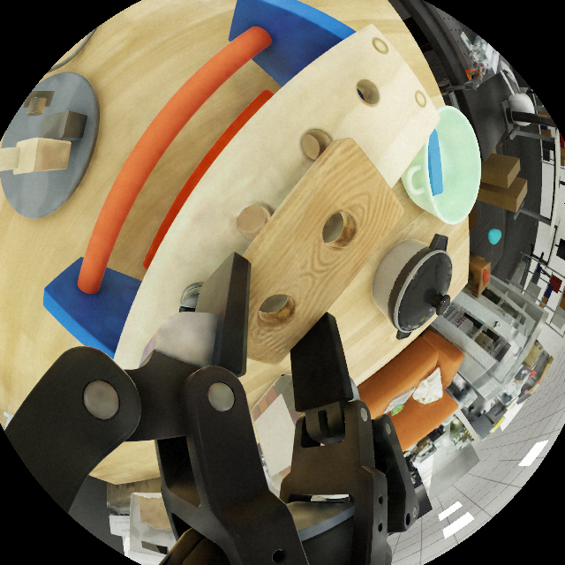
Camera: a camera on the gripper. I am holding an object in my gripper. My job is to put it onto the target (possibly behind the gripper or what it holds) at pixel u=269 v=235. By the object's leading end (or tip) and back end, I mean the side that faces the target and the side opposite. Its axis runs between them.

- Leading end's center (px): (299, 261)
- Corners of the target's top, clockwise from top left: (371, 22), (442, 119), (204, 414), (106, 383)
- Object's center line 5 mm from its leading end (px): (305, 266)
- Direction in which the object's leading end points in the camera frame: [-0.31, -0.46, 0.83]
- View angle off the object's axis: 32.6°
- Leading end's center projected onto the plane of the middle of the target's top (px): (290, 251)

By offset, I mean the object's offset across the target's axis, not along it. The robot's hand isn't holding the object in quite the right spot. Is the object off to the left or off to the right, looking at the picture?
It's off to the right.

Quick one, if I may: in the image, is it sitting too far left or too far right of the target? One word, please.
right

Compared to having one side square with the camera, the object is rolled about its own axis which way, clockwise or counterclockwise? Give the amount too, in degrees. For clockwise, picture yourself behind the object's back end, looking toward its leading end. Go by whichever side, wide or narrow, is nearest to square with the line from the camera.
8.4° counterclockwise

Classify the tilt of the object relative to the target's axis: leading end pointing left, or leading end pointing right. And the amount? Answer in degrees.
0.7° left

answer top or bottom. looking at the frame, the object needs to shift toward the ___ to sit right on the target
top

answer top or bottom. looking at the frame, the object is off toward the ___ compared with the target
bottom

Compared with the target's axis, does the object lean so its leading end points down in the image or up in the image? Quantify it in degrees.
1.3° up

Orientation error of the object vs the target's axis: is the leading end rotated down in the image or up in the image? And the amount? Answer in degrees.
1.3° up
